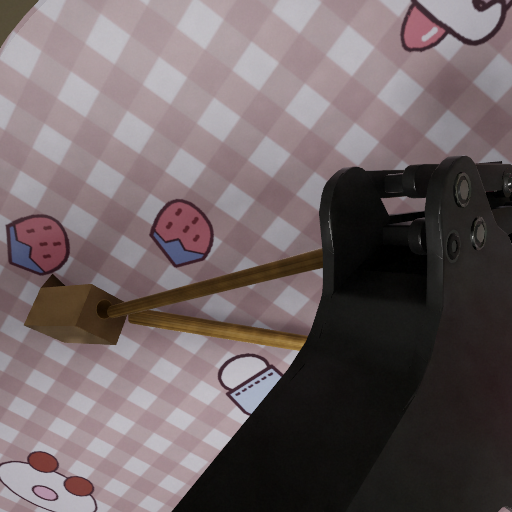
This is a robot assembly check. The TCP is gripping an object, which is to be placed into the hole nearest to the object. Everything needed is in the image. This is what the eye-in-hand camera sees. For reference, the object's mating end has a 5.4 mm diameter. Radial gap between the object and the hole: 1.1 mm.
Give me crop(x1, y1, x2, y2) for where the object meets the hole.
crop(80, 250, 180, 350)
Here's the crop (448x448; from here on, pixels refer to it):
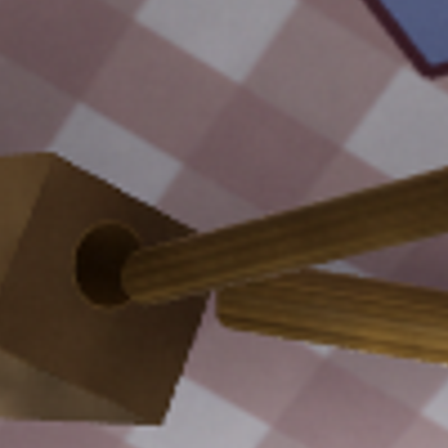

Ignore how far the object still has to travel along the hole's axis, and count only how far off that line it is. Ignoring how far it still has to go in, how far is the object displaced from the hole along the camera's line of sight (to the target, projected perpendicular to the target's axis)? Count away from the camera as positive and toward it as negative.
+1.2 mm

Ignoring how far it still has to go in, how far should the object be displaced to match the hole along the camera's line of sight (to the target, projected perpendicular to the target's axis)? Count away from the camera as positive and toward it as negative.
-1.2 mm

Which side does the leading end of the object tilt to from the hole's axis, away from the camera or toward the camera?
Toward

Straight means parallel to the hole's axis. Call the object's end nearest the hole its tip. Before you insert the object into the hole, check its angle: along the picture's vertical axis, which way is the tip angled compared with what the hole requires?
Down

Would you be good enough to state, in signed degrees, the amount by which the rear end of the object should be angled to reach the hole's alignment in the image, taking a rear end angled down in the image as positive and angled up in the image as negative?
+11°
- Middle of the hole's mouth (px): [109, 265]
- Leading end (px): [134, 280]
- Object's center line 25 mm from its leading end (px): [358, 222]
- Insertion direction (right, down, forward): [-0.79, 0.08, 0.61]
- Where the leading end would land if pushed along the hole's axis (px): [121, 280]
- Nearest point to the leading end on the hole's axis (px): [122, 265]
